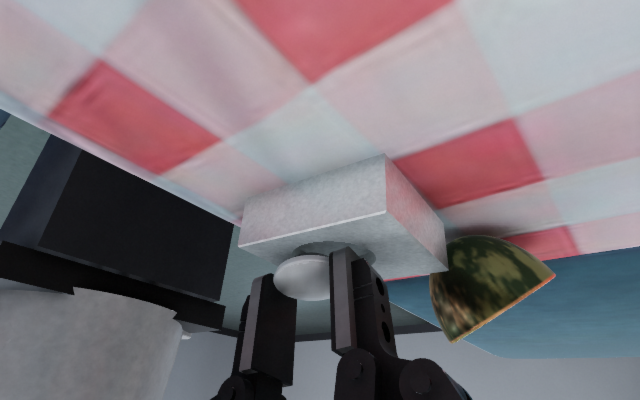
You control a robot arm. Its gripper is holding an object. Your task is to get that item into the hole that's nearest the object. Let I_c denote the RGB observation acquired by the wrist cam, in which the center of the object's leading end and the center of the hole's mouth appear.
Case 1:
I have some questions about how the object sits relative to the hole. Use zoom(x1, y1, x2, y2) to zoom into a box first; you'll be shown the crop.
zoom(240, 130, 440, 330)
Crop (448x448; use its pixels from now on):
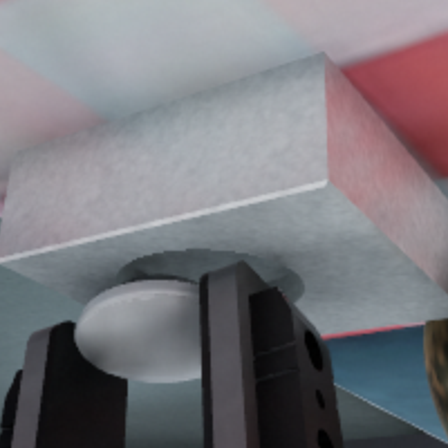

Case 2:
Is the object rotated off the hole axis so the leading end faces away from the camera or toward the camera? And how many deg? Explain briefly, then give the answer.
If it were straight, the object would be seen about 71° from end-on
It's seen about 57° from end-on
Its back end leans 71 - 57 = 14° toward the camera, so its leading end points away from the camera
Answer: Away, 14 degrees

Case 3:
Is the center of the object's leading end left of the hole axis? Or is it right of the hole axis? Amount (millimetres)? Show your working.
Leading end at (160, 305), hole at (209, 287)
Gap along the axis ≈ 2.5 mm
Pushed straight in, it lands at (161, 291)
Its miss has a component of 47.8 px left
Scale that way ≈ 5.58 px/mm
Offset = 47.8 / 5.58 = 8.6 mm
Answer: Left, 8.6 mm

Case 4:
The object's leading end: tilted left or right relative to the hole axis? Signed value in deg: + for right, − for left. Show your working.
Leading end at (160, 305)
10 mm back along its center line: (159, 354)
If it were straight, that would be at (156, 359)
The difference has a component of 3.2 px right
At about 5.78 px/mm, that's 3.2 / 5.78 = 0.6 mm
Its back end leans asin(0.6 / 10) = 3° that way, so its leading end points left
Answer: -3
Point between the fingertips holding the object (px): (160, 353)
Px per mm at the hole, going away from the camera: 2.0
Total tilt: 14 degrees
